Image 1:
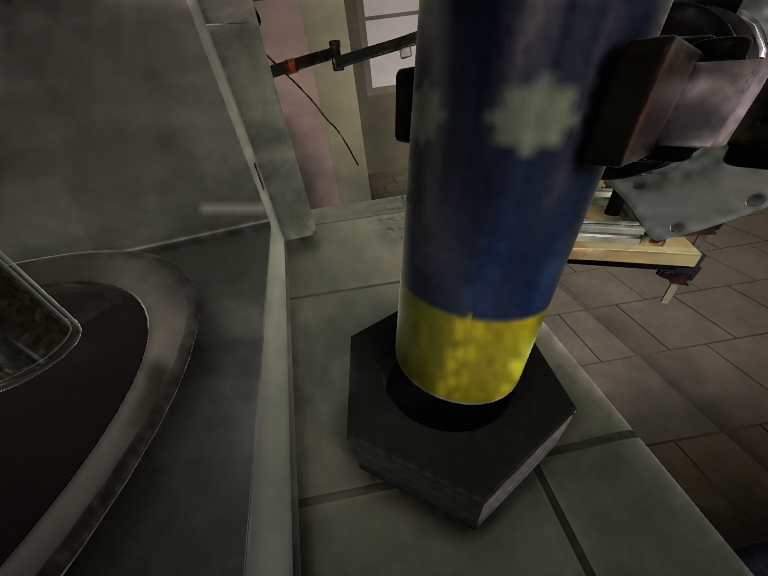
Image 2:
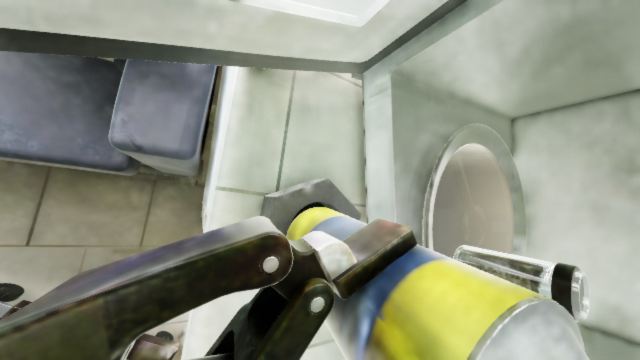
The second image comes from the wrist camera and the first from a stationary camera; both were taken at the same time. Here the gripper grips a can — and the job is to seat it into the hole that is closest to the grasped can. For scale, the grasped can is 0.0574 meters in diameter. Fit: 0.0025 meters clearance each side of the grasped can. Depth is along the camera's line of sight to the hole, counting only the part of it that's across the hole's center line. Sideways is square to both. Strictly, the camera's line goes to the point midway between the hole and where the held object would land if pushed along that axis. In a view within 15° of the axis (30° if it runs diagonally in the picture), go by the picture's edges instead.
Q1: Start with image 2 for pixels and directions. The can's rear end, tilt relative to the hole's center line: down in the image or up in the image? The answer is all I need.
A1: down

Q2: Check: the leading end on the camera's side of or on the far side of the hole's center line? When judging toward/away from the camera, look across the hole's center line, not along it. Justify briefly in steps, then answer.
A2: Image 2: leading end at (317, 239), hole at (319, 235)
Image 1: leading end at (455, 353), hole at (445, 366)
Let g be the gap along the axis, d the offset away from image 2's camera, and s the offset downward in image 2
s ≈ 3.1 mm
In image 2 it looks -0.5 mm out along the axis: 0.54 g + 0.84 d - 0.01 s = -0.5
In image 1 it looks 4.2 mm across the axis (right is positive): -1.0 d - 0.06 s = 4.2
Solving: g = 6.0 mm, d = -4.4 mm
Answer: camera's side

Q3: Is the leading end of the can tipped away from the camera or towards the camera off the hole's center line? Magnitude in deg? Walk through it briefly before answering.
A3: Leading end at (317, 239)
50 mm back along its center line: (343, 262)
If it were straight, that would be at (354, 253)
The difference has a component of 6.7 px towards the camera
At about 1.16 px/mm, that's 6.7 / 1.16 = 5.8 mm
Its rear end leans asin(5.8 / 50) = 7° that way, so its leading end points away from the camera
Answer: 7 degrees away

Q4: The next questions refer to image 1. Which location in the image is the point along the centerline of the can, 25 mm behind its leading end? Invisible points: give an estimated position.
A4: (464, 310)

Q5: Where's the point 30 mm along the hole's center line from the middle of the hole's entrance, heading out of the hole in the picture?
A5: (447, 322)

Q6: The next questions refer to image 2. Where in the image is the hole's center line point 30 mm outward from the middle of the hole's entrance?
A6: (338, 242)

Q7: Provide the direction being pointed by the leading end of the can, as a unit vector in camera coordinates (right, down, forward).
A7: [-0.36, -0.03, 0.93]

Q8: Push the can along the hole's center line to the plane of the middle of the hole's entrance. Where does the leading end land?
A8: (314, 237)

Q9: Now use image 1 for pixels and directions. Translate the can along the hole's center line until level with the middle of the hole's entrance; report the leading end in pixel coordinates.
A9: (454, 361)
